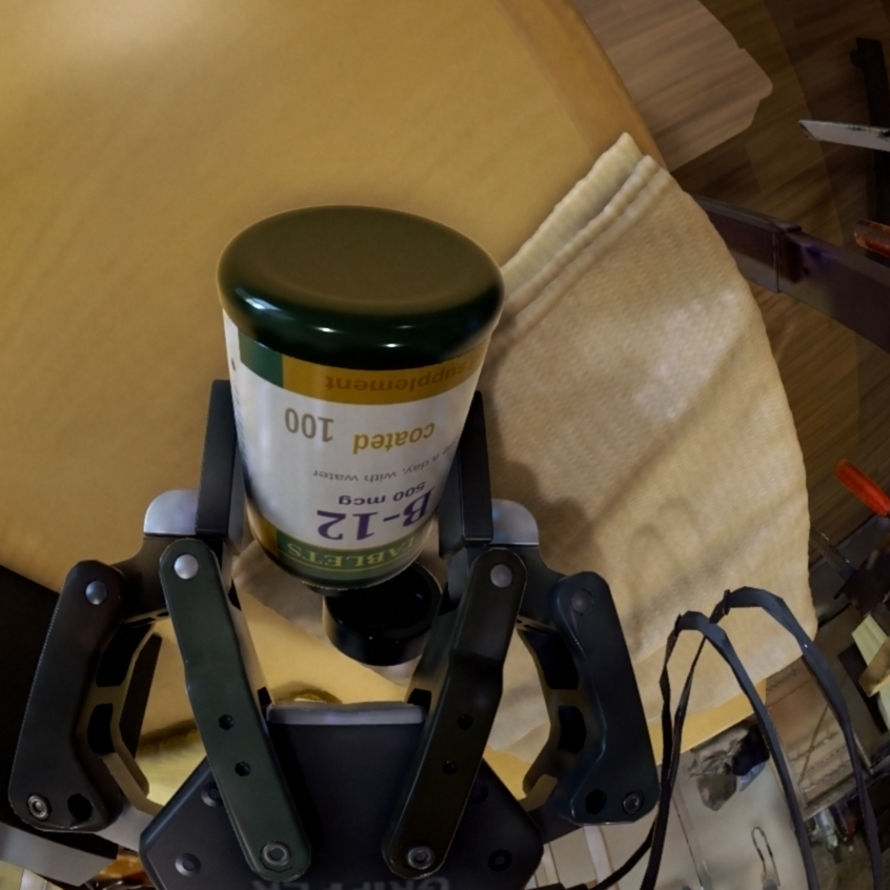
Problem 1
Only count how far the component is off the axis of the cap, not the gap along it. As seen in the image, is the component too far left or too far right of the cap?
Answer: Too far left
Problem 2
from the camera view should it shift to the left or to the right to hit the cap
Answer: to the right
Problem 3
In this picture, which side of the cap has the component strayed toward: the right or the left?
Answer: It has strayed toward the left.
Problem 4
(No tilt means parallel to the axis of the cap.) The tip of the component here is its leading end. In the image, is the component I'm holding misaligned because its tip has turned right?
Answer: No
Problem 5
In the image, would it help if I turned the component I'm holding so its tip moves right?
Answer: Yes
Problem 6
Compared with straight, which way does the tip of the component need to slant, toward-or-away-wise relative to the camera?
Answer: Toward the camera
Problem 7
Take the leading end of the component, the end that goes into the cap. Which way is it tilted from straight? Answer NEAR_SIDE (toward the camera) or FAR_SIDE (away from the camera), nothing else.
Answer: FAR_SIDE
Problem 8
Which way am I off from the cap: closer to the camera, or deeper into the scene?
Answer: Deeper into the scene.
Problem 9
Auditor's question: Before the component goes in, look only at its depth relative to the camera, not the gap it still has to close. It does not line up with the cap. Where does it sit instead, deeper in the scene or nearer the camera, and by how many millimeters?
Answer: Deeper in the scene, 2.7 mm
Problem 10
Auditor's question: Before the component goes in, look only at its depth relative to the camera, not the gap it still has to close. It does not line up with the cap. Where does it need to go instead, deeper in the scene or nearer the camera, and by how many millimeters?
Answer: Nearer the camera, 2.7 mm
